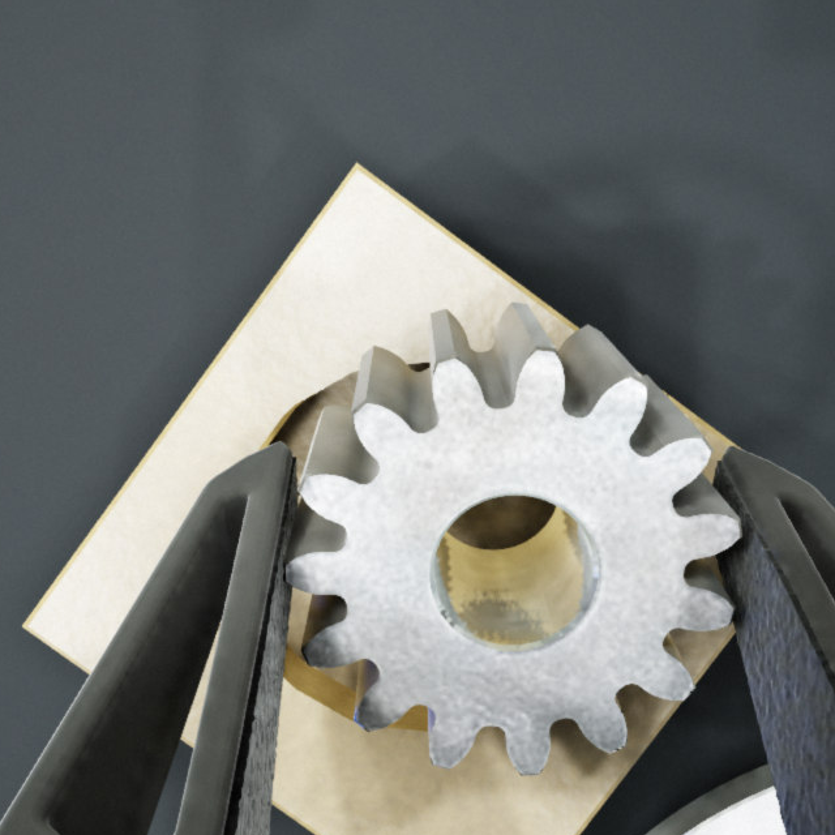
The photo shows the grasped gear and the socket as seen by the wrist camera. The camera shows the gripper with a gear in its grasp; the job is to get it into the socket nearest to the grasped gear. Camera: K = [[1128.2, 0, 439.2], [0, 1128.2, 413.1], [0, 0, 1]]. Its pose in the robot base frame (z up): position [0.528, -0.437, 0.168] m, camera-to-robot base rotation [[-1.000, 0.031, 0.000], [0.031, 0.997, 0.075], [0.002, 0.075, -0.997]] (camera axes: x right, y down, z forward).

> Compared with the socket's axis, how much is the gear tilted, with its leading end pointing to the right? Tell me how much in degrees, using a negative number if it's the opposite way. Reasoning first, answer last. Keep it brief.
Leading end at (494, 487)
20 mm back along its center line: (509, 553)
If it were straight, that would be at (504, 516)
The difference has a component of 5.3 px to the right
At about 10.47 px/mm, that's 5.3 / 10.47 = 0.5 mm
Its rear end leans asin(0.5 / 20) = 1° that way, so its leading end points to the left
So: -1
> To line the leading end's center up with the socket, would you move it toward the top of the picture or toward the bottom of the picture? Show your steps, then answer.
Leading end at (494, 487), socket at (415, 549)
Gap along the axis ≈ 6.2 mm
Pushed straight in, it lands at (491, 479)
Its miss has a component of 69.1 px toward the top of the picture
Scale that way ≈ 8.35 px/mm
Offset = 69.1 / 8.35 = 8.3 mm
So: down
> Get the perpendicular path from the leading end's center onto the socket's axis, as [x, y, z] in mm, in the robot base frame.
[9.3, 8.0, 0.0]
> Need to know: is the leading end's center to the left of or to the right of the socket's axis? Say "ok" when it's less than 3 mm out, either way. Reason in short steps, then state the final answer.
Leading end at (494, 487), socket at (415, 549)
Gap along the axis ≈ 6.2 mm
Pushed straight in, it lands at (491, 479)
Its miss has a component of 76.0 px to the right
Scale that way ≈ 8.43 px/mm
Offset = 76.0 / 8.43 = 9.0 mm
So: right
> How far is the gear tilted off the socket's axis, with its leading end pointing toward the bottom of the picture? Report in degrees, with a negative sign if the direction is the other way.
-10
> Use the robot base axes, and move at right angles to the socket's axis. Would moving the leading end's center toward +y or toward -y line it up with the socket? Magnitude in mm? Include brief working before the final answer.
Move to the right ≈ -9.0 mm, along [-1.00, 0.03, 0.00]
Move toward the bottom of the picture ≈ 8.3 mm, along [0.03, 1.00, 0.00]
y: -9.0 × 0.03 + 8.3 × 1.0 = 8.0 mm
So: 8.0 mm +y
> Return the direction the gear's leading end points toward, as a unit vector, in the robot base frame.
[0.02, -0.18, -0.98]
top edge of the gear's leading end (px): (497, 301)
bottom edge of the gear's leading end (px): (491, 658)
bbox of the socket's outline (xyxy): [228, 362, 599, 729]
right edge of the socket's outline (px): (602, 549)
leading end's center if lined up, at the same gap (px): (414, 559)
